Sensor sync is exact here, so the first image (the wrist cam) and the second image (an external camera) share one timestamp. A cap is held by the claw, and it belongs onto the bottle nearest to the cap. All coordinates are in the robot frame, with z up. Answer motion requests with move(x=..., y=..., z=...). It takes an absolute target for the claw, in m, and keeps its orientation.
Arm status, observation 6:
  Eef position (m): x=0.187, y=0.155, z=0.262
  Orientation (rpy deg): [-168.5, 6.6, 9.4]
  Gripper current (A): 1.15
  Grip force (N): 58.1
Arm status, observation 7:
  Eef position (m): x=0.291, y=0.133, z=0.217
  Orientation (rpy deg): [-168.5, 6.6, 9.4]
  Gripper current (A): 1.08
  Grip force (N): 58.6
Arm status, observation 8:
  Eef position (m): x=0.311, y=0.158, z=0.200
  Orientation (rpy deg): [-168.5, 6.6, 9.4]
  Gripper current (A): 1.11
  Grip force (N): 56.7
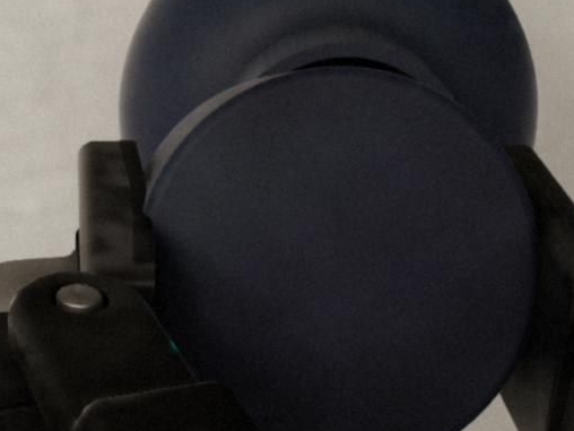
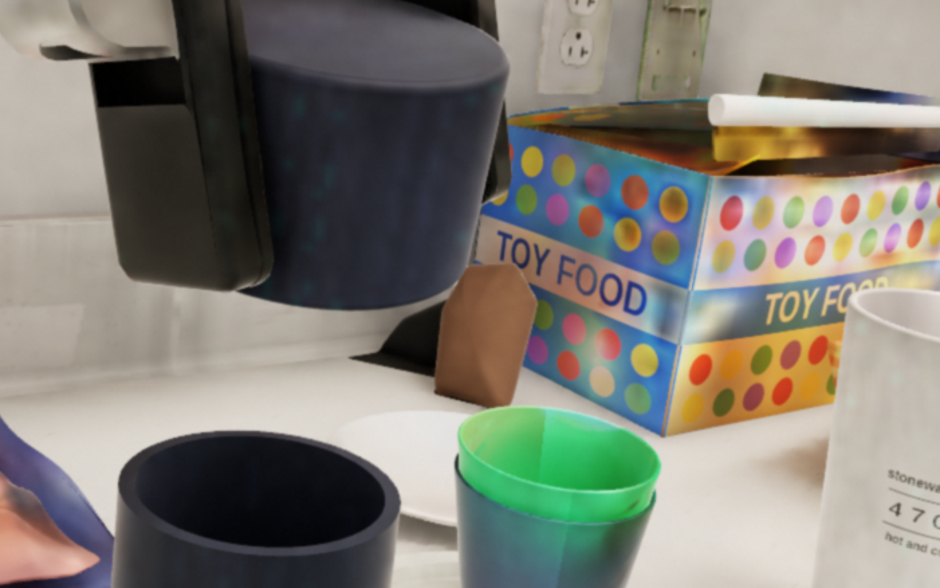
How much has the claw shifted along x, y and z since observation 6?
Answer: x=0.124, y=0.003, z=-0.062
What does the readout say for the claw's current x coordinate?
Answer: 0.311
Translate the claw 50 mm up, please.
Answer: move(x=0.311, y=0.158, z=0.250)
